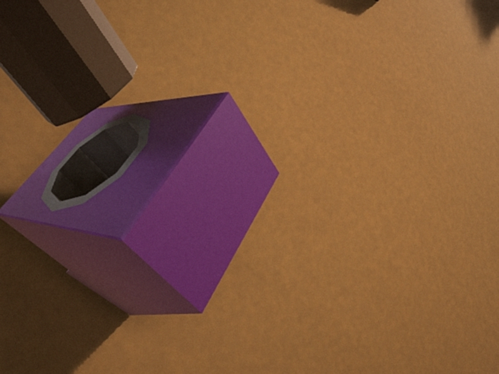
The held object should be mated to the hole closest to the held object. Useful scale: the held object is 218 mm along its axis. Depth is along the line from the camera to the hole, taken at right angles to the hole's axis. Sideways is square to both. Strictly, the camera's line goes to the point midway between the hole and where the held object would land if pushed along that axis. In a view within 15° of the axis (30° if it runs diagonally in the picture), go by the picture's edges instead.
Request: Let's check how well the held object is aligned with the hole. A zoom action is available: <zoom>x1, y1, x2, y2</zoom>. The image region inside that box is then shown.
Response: <zoom>0, 0, 300, 300</zoom>
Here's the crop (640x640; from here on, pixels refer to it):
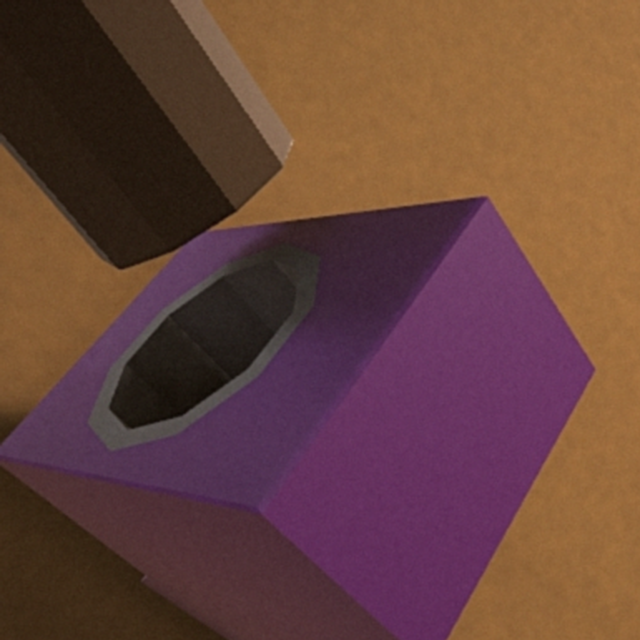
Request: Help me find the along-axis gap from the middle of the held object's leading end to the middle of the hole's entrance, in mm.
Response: 14.9
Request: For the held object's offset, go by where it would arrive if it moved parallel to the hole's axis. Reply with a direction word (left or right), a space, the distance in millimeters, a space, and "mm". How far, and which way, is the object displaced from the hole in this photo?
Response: right 14.2 mm
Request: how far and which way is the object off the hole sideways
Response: 14.2 mm right
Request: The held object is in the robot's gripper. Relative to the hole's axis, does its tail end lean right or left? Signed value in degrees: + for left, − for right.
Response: -4
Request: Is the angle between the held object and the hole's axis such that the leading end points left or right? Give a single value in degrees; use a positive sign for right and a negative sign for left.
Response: -4
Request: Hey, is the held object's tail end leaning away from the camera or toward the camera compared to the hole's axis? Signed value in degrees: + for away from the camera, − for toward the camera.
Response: 3
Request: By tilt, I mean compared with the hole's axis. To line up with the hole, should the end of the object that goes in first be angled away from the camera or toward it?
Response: away
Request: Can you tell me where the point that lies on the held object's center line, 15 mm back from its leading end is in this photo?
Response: (138, 120)
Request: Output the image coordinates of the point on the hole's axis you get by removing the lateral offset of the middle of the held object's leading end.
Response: (138, 271)
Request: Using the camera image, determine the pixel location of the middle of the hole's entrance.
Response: (204, 339)
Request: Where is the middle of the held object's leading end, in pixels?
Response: (200, 202)
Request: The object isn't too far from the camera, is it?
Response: Yes, it is.
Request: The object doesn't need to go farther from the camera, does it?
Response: No, it doesn't.
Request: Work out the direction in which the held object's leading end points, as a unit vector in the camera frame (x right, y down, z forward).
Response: [0.43, 0.71, 0.55]
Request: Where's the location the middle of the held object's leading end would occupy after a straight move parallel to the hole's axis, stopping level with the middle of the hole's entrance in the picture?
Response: (259, 270)
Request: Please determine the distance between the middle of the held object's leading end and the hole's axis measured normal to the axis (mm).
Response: 16.2
